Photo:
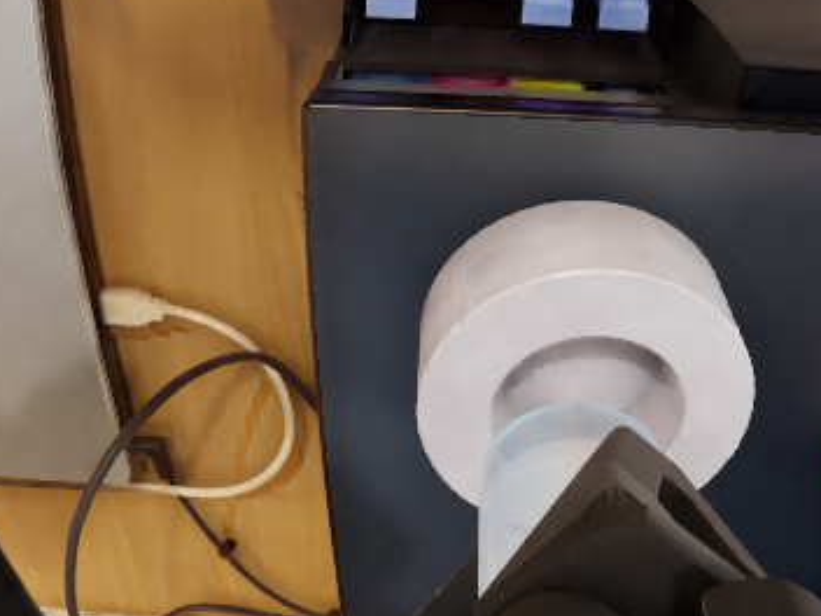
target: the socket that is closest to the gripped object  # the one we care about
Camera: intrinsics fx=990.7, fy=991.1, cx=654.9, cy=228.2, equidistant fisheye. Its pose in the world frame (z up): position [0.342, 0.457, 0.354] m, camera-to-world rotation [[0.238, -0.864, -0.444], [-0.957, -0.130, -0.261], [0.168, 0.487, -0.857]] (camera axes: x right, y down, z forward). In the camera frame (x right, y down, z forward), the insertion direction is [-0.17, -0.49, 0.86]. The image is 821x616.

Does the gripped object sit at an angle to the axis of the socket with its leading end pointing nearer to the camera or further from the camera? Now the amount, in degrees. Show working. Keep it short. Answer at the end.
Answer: If it were straight, the gripped object would be seen about 44° from end-on
It's seen about 34° from end-on
Its back end leans 44 - 34 = 10° nearer to the camera, so its leading end points further from the camera
So: 10 degrees further
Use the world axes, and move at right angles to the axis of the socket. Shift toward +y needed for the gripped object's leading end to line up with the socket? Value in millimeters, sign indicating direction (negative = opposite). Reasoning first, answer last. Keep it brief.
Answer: Move to the right ≈ 4.7 mm, along [0.31, -0.95, 0.00]
Move further from the camera ≈ -3.3 mm, along [-0.95, -0.31, 0.00]
y: 4.7 × -0.95 + -3.3 × -0.31 = -3.4 mm
So: -3.4
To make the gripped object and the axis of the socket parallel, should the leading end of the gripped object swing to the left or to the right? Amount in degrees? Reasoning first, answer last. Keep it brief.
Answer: Leading end at [574, 483]
10 mm back along its center line: [576, 514]
If it were straight, that would be at [580, 521]
The difference has a component of 2.6 px to the left
At about 5.62 px/mm, that's 2.6 / 5.62 = 0.5 mm
Its back end leans asin(0.5 / 10) = 3° that way, so its leading end points to the right
So: 3 degrees left
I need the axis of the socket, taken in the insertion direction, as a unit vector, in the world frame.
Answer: [0.00, 0.00, -1.00]
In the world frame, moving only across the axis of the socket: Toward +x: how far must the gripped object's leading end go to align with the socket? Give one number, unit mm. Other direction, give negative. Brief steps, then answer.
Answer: Move to the right ≈ 4.7 mm, along [0.31, -0.95, 0.00]
Move further from the camera ≈ -3.3 mm, along [-0.95, -0.31, 0.00]
x: 4.7 × 0.31 + -3.3 × -0.95 = 4.6 mm
So: 4.6
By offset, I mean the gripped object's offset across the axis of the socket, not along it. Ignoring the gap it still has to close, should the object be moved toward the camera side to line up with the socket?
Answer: Yes
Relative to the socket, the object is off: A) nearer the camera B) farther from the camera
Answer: B
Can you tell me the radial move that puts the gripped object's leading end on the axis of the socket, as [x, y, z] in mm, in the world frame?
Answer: [4.6, -3.4, 0.0]
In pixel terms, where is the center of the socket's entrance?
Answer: [588, 416]
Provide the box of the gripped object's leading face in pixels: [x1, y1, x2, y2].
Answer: [479, 401, 668, 556]
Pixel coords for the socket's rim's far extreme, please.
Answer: [599, 485]
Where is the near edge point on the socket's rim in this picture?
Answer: [576, 337]
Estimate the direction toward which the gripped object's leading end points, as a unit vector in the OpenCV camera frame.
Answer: [-0.11, -0.34, 0.94]
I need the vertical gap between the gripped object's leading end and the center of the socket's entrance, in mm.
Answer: 14.6
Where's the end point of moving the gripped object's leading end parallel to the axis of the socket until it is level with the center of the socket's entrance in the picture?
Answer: [566, 432]
